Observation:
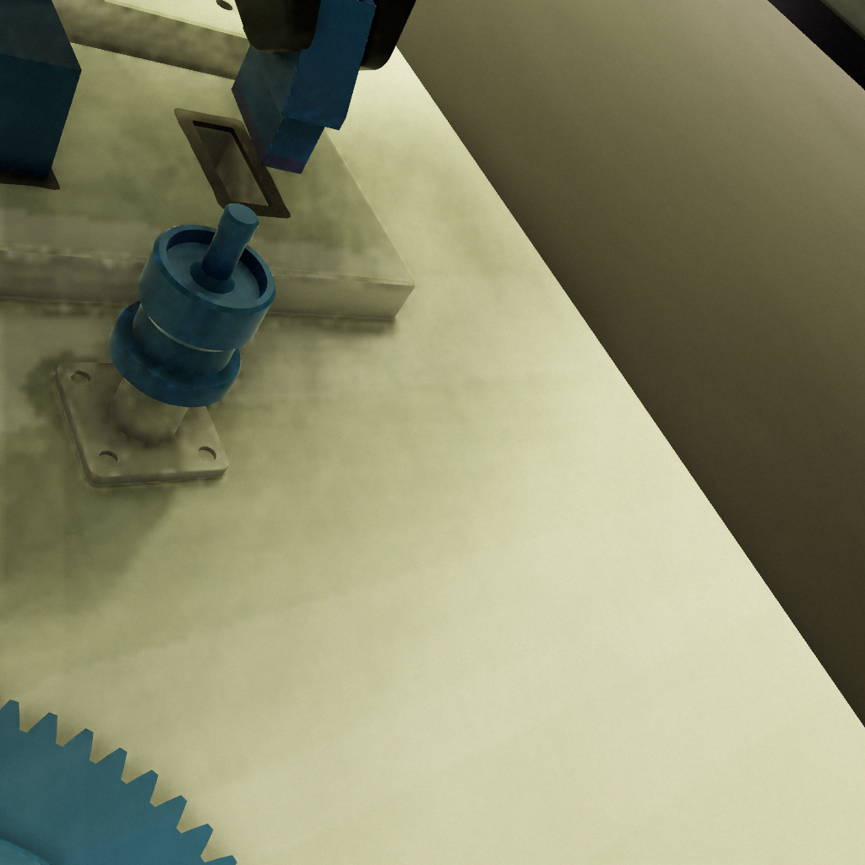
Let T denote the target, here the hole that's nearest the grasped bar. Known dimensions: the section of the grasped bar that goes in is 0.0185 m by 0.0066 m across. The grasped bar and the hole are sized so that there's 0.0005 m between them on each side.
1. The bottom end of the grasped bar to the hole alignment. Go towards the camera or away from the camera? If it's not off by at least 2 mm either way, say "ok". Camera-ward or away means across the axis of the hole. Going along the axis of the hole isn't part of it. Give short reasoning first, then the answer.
Leading end at (265, 130), hole at (232, 162)
Gap along the axis ≈ 7.2 mm
Pushed straight in, it lands at (248, 168)
Its miss has a component of 2.5 px away from the camera
Scale that way ≈ 3.23 px/mm
Offset = 2.5 / 3.23 = 0.8 mm
So: ok

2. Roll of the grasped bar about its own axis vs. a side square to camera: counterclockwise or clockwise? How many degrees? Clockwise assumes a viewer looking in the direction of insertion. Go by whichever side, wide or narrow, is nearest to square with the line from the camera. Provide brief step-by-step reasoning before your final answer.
Across its leading end, its midline runs from (245, 126) to (284, 135)
Square to the camera, that would run from (245, 120) to (285, 141)
So it's rolled about 29° counterclockwise
So: 29° counterclockwise

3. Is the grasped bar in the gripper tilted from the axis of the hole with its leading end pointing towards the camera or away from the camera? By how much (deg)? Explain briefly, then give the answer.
If it were straight, the grasped bar would be seen about 62° from end-on
It's seen about 61° from end-on
Its top leans 62 - 61 = 1° towards the camera, so its leading end points away from the camera
So: 1° away

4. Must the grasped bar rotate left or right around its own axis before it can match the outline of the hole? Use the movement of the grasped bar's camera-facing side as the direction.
Right
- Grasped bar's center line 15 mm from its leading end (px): (305, 46)
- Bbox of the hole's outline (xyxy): [190, 119, 274, 206]
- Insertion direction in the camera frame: [-0.49, 0.63, 0.61]
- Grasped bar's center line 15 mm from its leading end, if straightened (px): (305, 45)
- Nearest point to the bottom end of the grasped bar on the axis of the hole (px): (249, 125)
